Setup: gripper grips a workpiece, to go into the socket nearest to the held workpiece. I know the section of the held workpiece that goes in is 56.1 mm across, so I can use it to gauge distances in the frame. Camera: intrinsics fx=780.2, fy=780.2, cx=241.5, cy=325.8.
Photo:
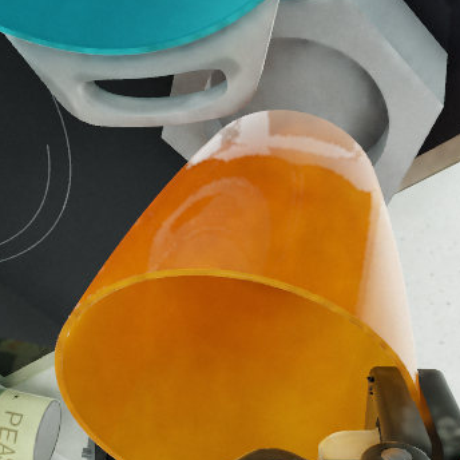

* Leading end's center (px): (286, 189)
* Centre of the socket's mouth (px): (293, 124)
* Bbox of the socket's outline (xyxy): [201, 37, 388, 195]
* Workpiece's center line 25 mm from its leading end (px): (272, 246)
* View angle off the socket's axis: 37°
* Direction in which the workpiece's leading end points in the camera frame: [0.19, -0.71, 0.68]
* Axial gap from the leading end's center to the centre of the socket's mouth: 29 mm
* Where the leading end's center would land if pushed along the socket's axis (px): (302, 126)
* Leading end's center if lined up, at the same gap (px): (277, 186)
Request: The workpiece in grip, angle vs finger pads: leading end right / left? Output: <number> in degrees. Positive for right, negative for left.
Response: 8
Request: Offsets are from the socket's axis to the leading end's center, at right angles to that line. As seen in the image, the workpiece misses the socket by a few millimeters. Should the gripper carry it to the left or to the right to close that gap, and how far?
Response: To the left, 3 mm
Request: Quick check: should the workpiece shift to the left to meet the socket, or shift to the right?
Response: It should shift to the left.
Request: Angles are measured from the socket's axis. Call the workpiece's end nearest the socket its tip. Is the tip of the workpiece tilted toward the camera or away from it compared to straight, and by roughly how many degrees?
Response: Away from the camera, 5°
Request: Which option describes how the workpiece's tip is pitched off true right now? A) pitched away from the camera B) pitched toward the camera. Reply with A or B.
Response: A
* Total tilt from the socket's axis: 5°
